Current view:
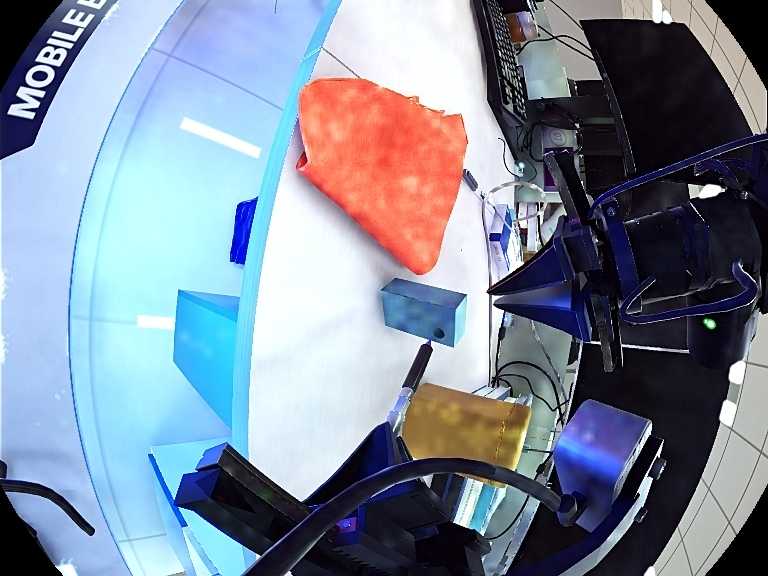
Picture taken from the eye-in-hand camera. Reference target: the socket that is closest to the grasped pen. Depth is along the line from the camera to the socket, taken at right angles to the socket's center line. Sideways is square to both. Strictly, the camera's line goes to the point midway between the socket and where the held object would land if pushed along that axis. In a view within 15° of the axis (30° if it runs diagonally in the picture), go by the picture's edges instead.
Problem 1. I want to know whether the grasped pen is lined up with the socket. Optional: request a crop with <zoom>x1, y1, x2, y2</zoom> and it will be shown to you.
<zoom>370, 290, 470, 390</zoom>
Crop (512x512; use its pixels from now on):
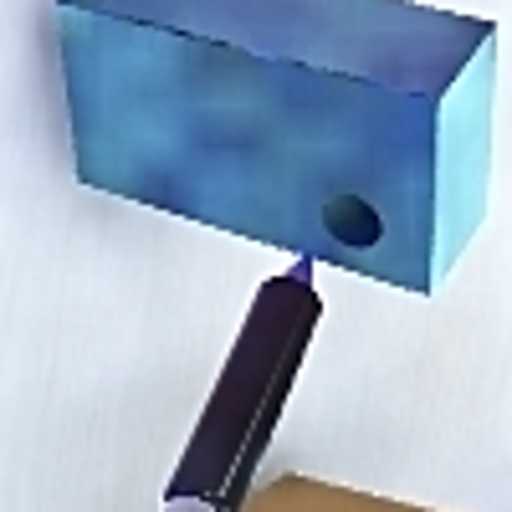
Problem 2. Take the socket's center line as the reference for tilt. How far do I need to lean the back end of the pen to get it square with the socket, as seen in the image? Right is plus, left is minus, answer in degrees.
-11°
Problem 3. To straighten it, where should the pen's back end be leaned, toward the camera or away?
It should be leaned away from the camera.
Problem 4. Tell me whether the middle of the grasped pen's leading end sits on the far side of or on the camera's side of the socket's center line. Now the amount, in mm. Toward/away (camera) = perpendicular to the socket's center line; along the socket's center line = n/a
Camera's side, 4 mm
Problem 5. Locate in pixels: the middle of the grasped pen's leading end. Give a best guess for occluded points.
[308, 255]
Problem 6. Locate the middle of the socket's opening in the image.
[351, 221]
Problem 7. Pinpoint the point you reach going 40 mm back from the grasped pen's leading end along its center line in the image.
[225, 448]
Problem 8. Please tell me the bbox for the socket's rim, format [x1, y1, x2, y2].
[321, 193, 381, 248]
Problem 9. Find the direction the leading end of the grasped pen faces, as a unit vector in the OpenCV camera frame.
[0.38, -0.50, 0.78]
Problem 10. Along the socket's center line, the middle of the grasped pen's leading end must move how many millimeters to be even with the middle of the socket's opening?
15 mm
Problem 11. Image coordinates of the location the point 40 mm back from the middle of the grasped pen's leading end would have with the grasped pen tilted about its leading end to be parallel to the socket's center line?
[166, 430]
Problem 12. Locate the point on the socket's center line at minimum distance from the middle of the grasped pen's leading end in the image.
[307, 277]
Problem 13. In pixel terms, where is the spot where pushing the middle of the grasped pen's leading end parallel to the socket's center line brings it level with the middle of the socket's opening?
[352, 198]
